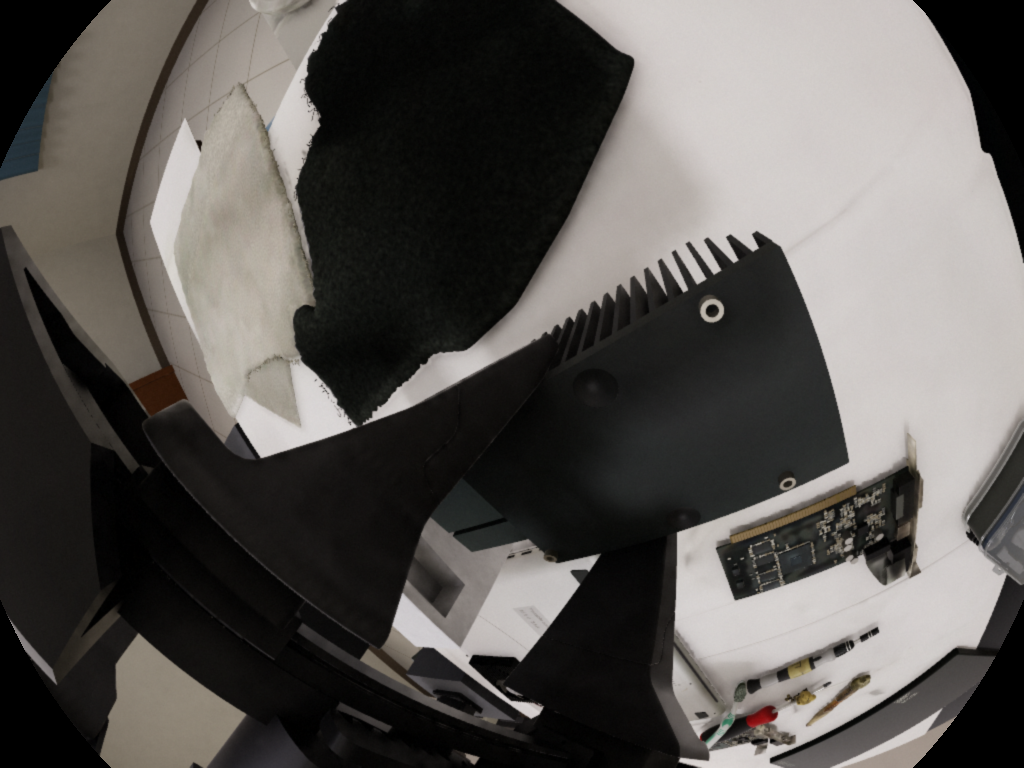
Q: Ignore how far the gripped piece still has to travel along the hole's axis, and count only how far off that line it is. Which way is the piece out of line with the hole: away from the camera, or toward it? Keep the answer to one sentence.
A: It is out of line toward the camera.
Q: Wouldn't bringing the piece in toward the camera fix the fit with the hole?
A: No
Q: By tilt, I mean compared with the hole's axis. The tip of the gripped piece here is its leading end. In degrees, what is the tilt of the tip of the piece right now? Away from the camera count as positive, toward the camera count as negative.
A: +4°
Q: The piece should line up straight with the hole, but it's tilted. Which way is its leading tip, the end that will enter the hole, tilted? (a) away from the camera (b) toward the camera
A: a
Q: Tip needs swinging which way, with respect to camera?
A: Toward the camera.
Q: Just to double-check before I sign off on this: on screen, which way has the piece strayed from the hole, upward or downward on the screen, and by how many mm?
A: Upward, 26.1 mm
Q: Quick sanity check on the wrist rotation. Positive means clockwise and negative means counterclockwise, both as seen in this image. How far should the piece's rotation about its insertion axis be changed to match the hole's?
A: 10°
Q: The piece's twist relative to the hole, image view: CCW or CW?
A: CCW
